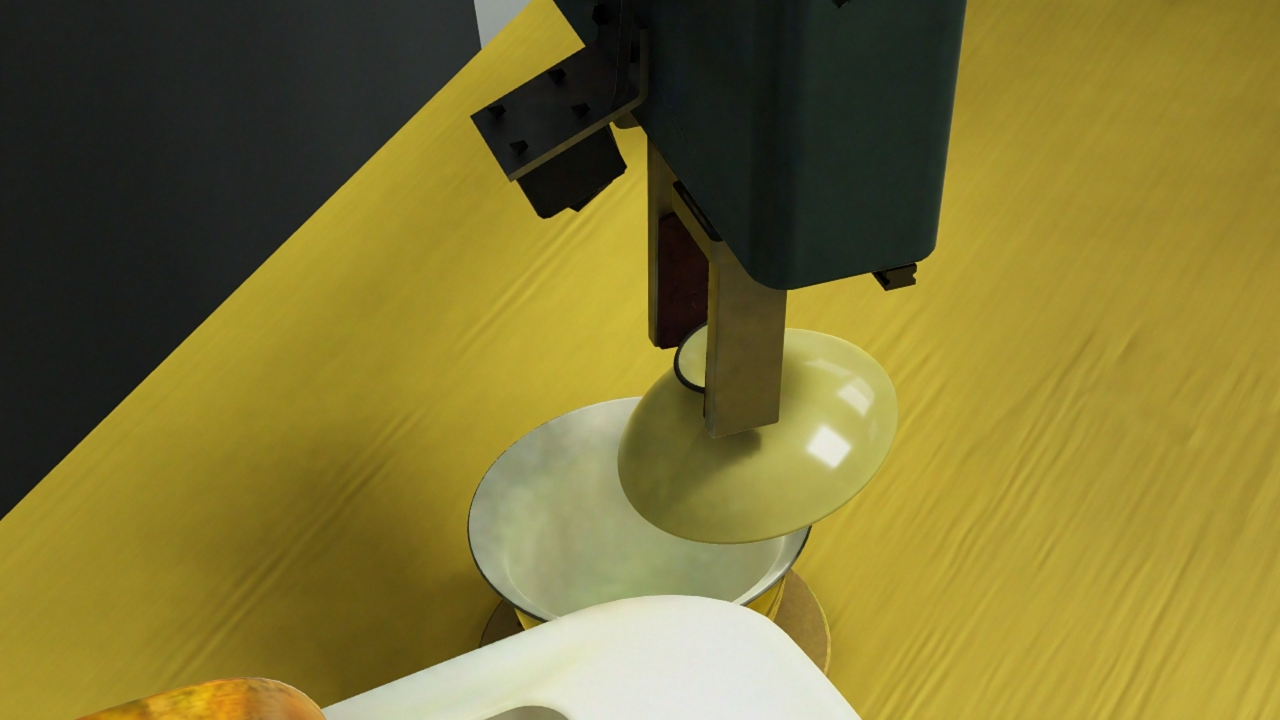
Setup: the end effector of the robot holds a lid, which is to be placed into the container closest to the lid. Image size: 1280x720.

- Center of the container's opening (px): (640, 509)
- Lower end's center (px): (757, 436)
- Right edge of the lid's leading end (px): (897, 401)
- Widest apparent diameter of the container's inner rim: 333 px
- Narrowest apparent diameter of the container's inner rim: 225 px
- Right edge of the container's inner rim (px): (806, 492)
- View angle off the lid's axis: 46°
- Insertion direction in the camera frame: [0.09, 0.77, 0.63]
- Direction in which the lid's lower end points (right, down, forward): [0.28, 0.70, 0.66]
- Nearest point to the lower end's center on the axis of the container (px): (635, 472)
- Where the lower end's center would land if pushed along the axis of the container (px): (760, 472)
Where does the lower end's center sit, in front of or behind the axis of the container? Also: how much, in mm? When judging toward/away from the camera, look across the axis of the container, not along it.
Behind, 9.2 mm
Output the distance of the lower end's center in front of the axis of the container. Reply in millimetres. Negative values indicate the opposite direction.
-9.2
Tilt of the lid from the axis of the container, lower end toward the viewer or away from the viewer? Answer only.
Away
